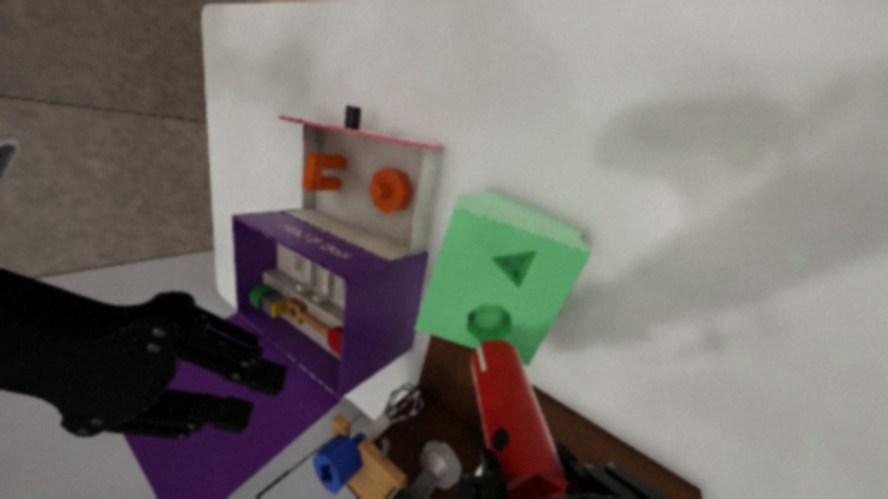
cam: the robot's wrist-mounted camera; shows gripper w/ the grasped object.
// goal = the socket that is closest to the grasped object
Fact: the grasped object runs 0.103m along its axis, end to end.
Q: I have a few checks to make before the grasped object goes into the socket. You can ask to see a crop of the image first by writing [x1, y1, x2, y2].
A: [310, 169, 640, 499]
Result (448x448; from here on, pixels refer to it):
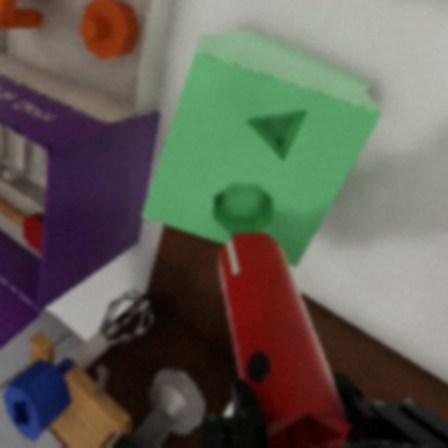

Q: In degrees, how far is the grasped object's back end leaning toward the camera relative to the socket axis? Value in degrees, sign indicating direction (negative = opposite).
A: -4

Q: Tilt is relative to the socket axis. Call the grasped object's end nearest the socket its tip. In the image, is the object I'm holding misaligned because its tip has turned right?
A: No

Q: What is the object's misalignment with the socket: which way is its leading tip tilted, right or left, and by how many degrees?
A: Left, 11 degrees

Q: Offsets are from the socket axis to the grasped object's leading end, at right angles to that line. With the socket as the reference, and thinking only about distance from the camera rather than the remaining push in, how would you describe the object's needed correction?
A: Closer to the camera
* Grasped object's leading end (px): (244, 236)
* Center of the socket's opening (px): (243, 209)
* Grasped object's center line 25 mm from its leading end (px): (253, 270)
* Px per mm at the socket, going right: 1.7
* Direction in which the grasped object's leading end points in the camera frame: [-0.07, -0.44, 0.89]
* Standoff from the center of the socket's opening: 11.6 mm
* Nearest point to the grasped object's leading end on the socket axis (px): (243, 222)
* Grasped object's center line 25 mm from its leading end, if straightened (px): (244, 268)
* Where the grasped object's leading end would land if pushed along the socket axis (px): (243, 223)
